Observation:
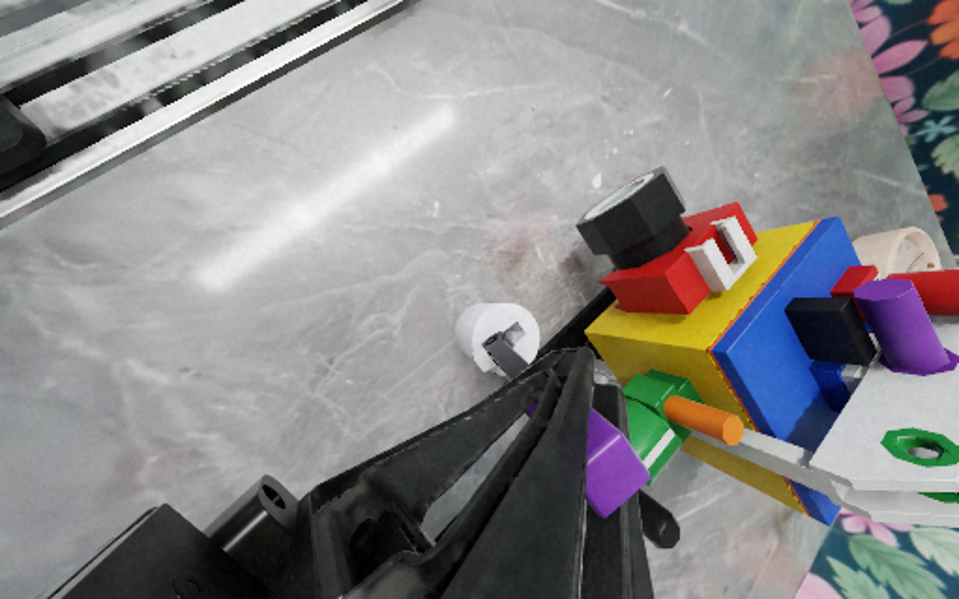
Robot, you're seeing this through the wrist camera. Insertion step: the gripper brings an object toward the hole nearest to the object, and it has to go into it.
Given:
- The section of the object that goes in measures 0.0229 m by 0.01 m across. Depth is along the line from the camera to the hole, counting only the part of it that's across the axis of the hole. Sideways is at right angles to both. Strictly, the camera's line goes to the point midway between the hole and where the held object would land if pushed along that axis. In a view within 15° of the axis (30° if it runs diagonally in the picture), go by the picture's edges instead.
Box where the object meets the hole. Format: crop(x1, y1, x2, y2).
crop(390, 230, 580, 420)
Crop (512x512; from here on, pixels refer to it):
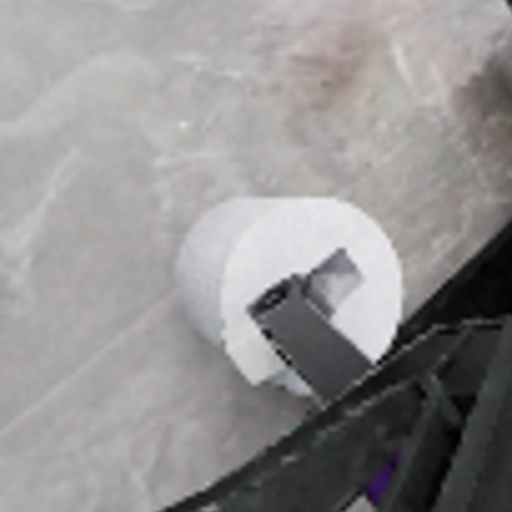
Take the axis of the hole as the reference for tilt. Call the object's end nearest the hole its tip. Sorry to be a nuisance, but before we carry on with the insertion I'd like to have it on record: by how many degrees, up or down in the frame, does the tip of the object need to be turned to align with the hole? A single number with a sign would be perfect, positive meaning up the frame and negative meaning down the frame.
-8°
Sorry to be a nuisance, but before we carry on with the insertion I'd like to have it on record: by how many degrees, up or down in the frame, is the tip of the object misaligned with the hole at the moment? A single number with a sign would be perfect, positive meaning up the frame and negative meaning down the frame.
+8°
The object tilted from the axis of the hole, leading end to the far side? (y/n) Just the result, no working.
yes
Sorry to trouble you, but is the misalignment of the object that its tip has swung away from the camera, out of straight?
Yes
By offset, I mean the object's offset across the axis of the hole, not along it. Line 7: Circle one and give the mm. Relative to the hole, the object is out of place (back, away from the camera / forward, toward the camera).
Forward, toward the camera, 9.8 mm
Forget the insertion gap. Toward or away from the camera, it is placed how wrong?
Too much toward the camera
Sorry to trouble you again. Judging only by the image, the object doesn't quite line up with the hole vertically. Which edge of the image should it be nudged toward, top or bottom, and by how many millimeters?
Top, 7.5 mm
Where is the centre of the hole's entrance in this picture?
(316, 295)
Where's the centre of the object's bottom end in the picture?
(270, 313)
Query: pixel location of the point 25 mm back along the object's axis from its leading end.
(297, 346)
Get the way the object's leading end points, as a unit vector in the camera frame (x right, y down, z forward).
[-0.16, -0.08, 0.98]
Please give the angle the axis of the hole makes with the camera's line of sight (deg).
24
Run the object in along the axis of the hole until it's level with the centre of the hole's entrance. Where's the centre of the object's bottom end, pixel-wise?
(267, 312)
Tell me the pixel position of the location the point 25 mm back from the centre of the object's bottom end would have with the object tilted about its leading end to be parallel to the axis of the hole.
(313, 333)
